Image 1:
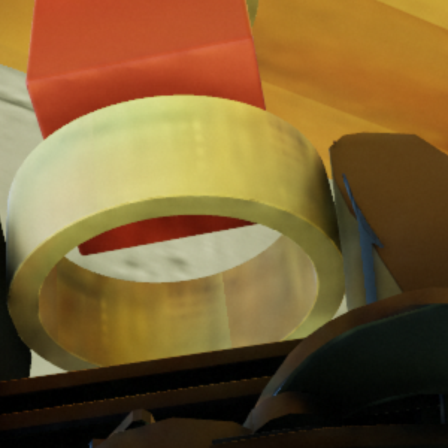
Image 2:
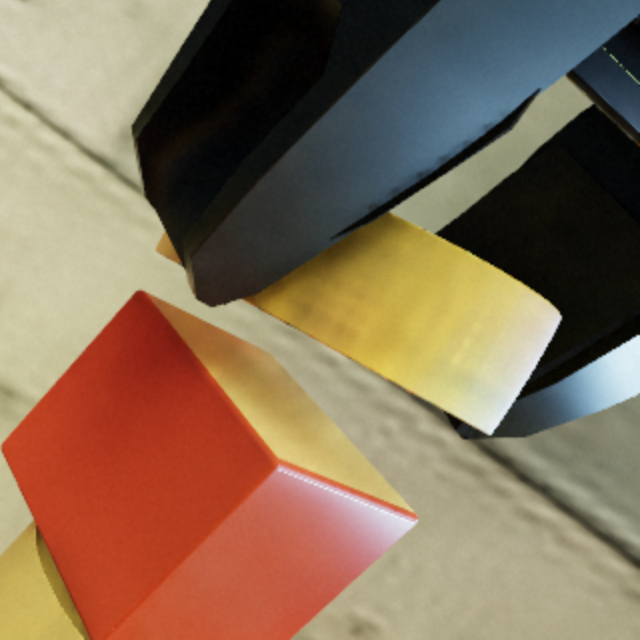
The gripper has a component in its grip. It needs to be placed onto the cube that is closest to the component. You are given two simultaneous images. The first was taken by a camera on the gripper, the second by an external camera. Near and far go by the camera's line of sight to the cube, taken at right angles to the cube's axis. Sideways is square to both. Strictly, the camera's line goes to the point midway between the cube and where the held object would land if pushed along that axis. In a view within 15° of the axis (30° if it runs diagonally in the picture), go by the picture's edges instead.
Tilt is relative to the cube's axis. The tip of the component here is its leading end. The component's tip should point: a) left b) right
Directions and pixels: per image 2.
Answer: a
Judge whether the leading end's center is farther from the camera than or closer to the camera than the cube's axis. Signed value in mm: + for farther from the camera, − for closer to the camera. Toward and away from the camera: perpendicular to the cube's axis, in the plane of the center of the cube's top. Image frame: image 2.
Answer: 1.0
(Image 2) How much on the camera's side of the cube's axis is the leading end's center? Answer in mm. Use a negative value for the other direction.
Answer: -1.0
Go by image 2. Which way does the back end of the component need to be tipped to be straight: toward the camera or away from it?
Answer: The back end needs to be tipped toward the camera.
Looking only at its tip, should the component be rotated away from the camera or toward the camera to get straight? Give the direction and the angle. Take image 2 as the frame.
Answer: Away from the camera, 9°
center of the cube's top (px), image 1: (161, 155)
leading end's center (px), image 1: (169, 206)
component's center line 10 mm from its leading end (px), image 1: (175, 269)
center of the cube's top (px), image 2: (273, 396)
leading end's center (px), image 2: (307, 335)
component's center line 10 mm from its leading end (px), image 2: (349, 264)
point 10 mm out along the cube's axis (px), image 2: (331, 338)
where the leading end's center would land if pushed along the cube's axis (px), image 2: (260, 382)
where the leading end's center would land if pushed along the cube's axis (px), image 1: (167, 169)
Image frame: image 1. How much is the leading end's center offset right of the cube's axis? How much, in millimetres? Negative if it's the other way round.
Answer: 0.7
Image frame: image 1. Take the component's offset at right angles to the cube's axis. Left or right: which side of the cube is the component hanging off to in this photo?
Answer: right
